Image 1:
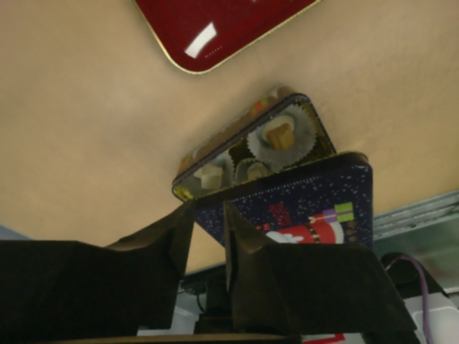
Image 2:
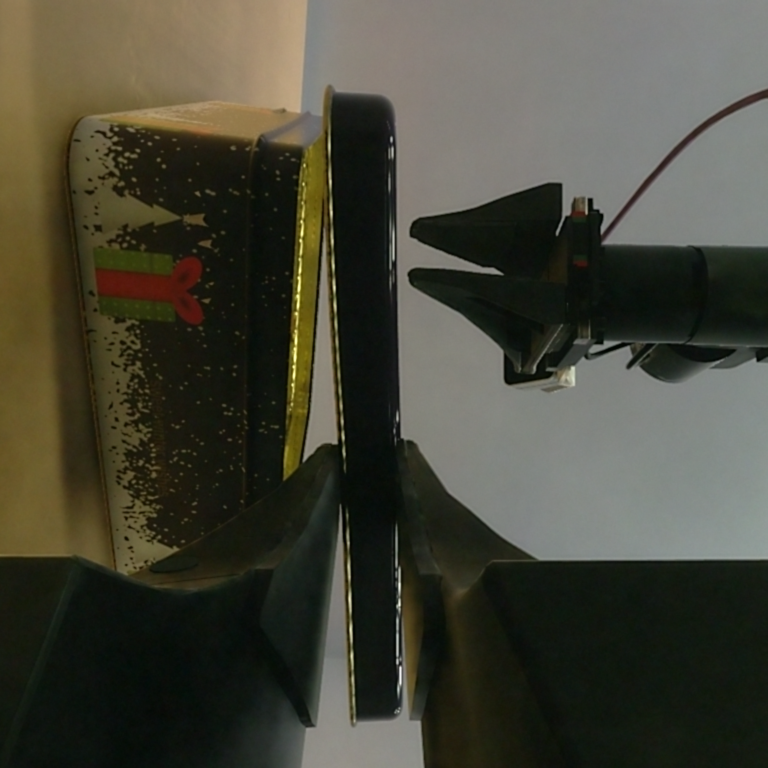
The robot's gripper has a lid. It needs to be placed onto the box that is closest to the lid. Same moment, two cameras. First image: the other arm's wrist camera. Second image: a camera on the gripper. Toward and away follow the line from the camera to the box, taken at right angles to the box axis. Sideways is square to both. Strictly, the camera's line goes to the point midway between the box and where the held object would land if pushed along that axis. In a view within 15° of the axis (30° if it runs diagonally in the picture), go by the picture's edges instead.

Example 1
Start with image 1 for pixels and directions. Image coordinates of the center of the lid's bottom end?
x=285, y=225

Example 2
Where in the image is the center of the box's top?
x=269, y=197

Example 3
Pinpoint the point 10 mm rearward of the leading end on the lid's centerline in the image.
x=286, y=232

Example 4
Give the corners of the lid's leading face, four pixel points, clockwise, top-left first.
x=181, y=200, x=370, y=141, x=371, y=245, x=247, y=262

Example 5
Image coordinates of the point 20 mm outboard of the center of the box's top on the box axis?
x=272, y=210

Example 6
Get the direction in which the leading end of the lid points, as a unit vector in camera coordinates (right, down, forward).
[0.06, -0.67, 0.74]

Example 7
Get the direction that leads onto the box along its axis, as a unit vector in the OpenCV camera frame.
[-0.03, -0.60, 0.80]

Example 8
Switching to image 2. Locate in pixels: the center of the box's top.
x=307, y=340

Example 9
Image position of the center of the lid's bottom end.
x=349, y=375

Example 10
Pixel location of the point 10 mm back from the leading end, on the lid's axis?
x=375, y=374

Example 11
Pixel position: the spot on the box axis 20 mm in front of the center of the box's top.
x=353, y=344

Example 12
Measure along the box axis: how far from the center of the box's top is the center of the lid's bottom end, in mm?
18.7 mm

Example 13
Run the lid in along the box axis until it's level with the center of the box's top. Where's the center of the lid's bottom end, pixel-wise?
x=300, y=370

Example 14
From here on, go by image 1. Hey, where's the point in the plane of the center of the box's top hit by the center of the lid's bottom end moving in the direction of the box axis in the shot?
x=281, y=212

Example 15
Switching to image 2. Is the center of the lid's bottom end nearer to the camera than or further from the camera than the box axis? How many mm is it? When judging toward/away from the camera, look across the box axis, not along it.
Nearer, 33.0 mm

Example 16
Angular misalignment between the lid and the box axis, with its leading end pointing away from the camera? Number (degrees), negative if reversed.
+4

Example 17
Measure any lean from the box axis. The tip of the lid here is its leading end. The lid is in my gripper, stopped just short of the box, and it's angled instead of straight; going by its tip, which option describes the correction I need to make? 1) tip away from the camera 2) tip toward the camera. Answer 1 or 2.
2

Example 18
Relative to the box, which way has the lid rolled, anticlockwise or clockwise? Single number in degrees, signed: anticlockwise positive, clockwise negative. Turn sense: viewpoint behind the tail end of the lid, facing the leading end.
-11

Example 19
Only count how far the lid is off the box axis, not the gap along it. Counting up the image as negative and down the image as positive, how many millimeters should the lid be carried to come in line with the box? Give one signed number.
-12.5 mm

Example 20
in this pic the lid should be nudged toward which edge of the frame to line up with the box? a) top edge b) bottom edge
a

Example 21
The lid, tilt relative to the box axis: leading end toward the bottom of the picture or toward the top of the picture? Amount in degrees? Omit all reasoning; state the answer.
Down, 6°

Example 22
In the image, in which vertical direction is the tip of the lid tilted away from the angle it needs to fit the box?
Down

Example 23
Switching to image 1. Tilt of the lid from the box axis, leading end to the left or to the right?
Right

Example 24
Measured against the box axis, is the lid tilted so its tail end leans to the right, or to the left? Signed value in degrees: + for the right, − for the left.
-7

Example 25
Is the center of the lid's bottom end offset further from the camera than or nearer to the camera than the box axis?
Further
